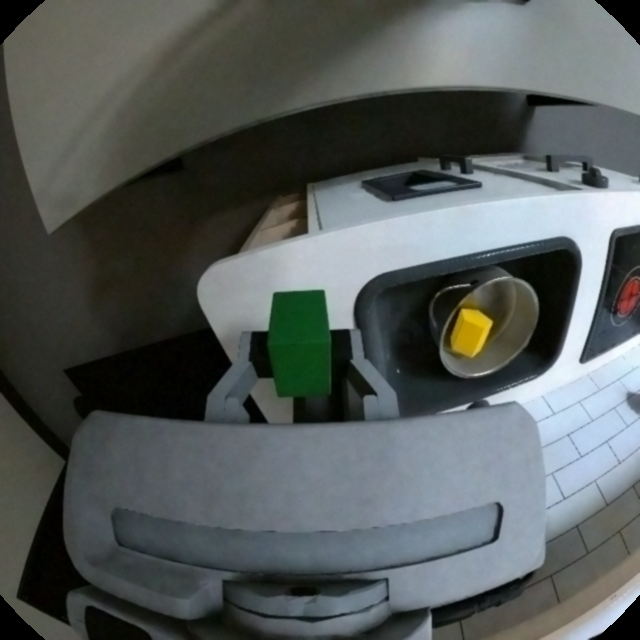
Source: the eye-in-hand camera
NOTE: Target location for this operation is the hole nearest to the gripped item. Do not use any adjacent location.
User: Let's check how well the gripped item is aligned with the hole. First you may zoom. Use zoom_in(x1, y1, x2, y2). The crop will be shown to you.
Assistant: zoom_in(210, 250, 410, 450)
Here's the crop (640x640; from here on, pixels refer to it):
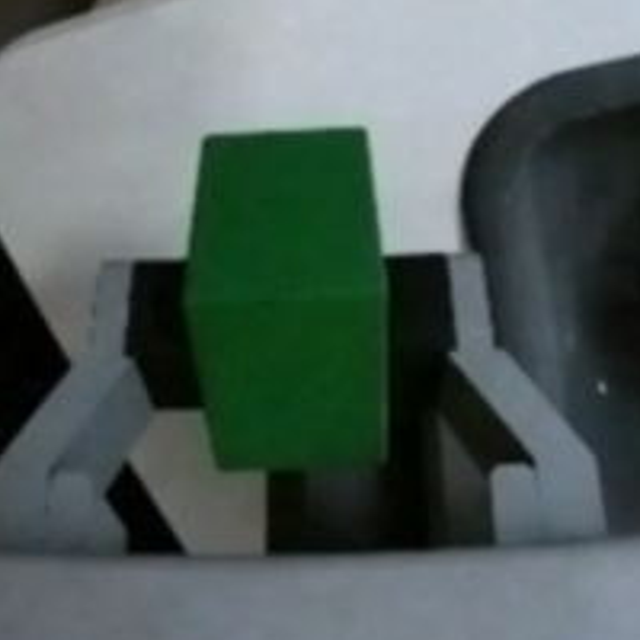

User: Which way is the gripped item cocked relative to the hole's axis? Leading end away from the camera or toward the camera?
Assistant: toward

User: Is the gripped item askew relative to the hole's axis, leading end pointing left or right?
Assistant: right

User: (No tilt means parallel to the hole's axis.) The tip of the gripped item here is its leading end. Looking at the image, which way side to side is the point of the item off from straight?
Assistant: Right

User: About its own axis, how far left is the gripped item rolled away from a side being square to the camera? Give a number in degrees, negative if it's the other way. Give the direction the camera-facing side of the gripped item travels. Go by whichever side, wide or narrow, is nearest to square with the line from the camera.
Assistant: +3

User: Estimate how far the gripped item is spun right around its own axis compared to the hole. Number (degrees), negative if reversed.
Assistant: +1

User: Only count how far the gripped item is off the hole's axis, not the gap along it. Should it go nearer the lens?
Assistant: No

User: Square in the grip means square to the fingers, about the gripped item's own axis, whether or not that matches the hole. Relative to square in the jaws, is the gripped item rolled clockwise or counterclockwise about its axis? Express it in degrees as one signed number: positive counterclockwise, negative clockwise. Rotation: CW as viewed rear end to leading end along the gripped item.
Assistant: +1
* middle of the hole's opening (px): [374, 461]
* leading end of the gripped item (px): [299, 379]
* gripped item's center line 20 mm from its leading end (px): [291, 291]
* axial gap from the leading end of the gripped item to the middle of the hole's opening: 38 mm
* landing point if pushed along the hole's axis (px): [294, 468]
